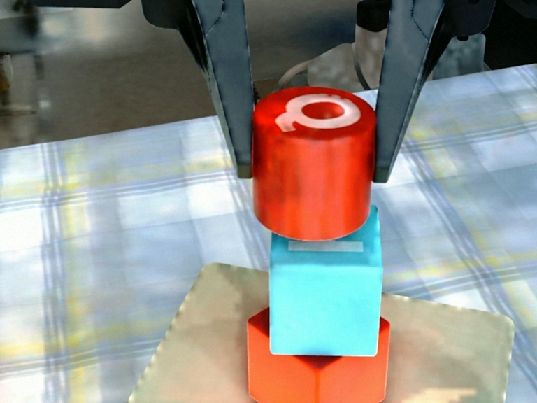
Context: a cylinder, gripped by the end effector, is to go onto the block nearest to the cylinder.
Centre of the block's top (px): [325, 234]
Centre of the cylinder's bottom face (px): [310, 209]
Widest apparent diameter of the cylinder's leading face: 117 px
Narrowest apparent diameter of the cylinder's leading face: 62 px
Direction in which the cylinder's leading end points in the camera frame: [-0.01, 0.85, 0.52]
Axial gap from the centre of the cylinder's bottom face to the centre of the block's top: 8.0 mm
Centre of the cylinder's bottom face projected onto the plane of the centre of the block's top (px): [310, 234]
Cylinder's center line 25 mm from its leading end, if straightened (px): [312, 126]

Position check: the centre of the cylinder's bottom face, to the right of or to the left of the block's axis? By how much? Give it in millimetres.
Left, 4.0 mm

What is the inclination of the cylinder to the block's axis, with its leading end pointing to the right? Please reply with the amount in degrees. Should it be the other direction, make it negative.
-1

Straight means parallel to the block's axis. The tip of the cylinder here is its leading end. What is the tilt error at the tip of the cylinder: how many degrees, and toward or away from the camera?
3° toward the camera

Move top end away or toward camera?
toward
